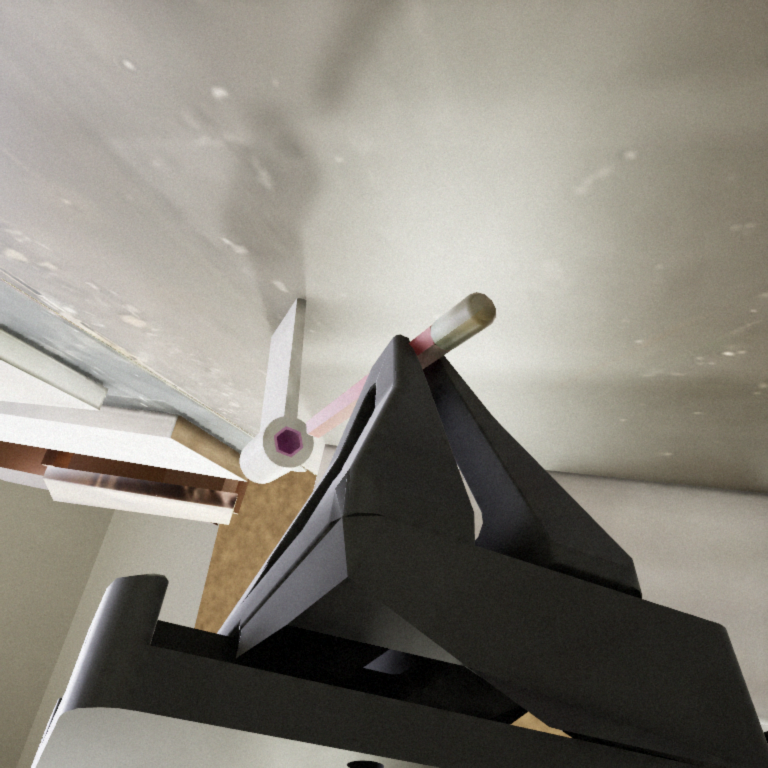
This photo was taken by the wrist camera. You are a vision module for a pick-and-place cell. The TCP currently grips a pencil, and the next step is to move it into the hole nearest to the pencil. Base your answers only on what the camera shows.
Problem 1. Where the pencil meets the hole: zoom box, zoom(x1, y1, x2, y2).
zoom(260, 390, 360, 490)
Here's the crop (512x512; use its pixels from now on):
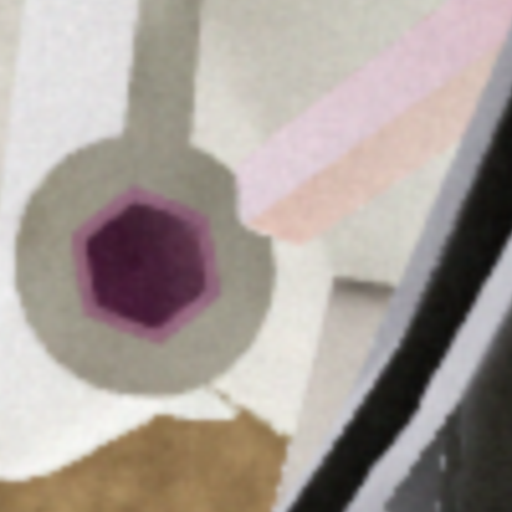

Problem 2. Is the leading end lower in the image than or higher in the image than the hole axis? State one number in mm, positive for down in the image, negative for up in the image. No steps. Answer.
+0.2

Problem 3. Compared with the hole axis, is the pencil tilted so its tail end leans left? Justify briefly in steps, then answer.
Leading end at [245, 219]
30 mm back along its center line: [385, 119]
If it were straight, that would be at [369, 132]
The difference has a component of 16.5 px right
At about 14.81 px/mm, that's 16.5 / 14.81 = 1.1 mm
Its tail end leans asin(1.1 / 30) = 2° that way, so its leading end points left
Answer: No

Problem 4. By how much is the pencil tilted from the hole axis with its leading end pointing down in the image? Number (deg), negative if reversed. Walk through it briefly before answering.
Leading end at [245, 219]
30 mm back along its center line: [385, 119]
If it were straight, that would be at [369, 132]
The difference has a component of 14.9 px up in the image
At about 15.03 px/mm, that's 14.9 / 15.03 = 1.0 mm
Its tail end leans asin(1.0 / 30) = 2° that way, so its leading end points down in the image
Answer: +2

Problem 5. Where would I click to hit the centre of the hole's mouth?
[146, 264]

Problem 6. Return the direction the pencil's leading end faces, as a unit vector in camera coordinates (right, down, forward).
[-0.41, 0.29, 0.87]

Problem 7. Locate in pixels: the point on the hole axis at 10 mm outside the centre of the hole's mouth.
[178, 241]

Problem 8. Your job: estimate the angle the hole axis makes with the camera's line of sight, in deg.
17°

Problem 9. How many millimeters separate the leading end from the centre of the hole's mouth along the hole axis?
20.7 mm

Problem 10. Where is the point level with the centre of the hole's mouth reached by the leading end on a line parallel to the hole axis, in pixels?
[175, 269]

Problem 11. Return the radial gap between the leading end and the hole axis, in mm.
2.3 mm
